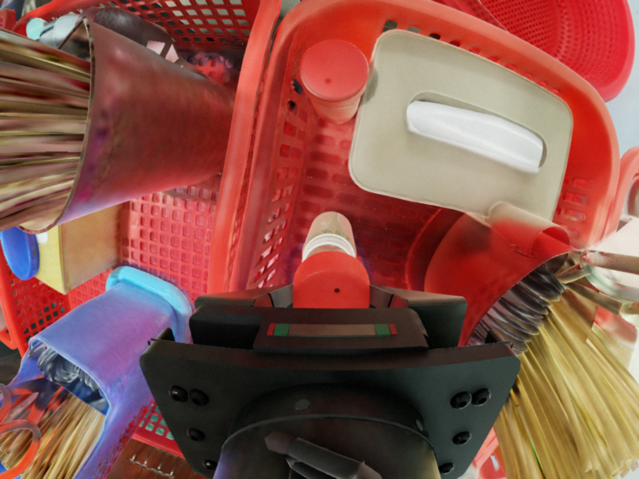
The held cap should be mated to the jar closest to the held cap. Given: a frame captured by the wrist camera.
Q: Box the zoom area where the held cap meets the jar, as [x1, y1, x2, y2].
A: [220, 200, 360, 340]
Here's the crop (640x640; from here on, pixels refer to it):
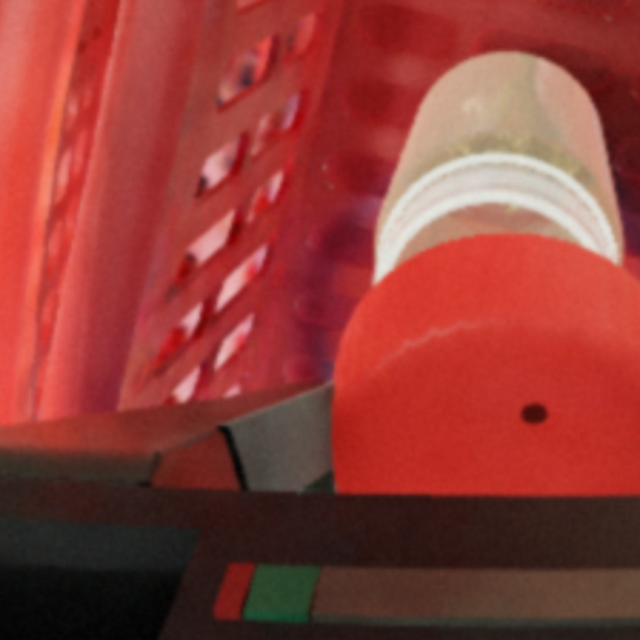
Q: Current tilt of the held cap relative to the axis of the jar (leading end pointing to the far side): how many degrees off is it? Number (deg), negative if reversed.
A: -12
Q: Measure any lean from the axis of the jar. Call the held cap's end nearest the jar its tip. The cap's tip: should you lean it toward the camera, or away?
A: away
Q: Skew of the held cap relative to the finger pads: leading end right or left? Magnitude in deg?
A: 0°
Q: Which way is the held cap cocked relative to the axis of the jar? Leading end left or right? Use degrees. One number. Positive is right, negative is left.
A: -2
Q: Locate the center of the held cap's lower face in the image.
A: (508, 381)
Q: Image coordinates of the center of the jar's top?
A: (494, 307)
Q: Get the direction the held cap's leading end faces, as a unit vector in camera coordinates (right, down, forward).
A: [0.04, -0.46, 0.89]
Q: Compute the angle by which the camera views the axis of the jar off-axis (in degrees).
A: 21°
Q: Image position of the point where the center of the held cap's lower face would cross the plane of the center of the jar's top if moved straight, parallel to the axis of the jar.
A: (512, 305)
